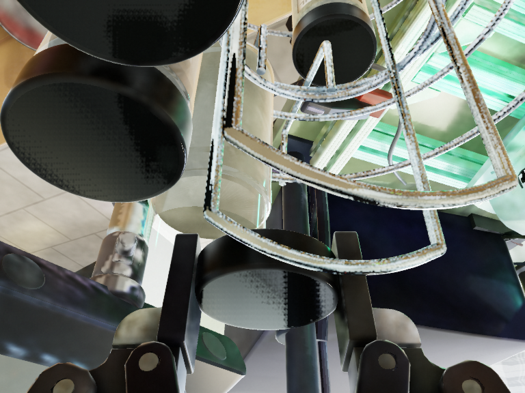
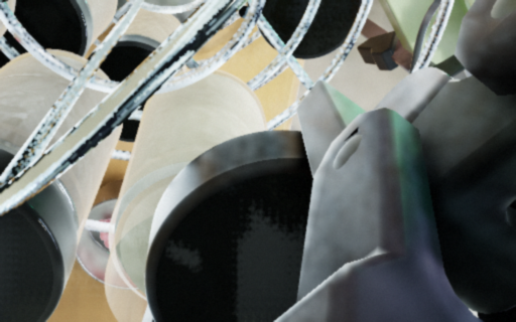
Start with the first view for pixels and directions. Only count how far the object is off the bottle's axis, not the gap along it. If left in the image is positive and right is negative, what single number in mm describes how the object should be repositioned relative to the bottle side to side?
+20.6 mm
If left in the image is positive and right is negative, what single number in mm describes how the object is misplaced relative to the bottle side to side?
-20.6 mm
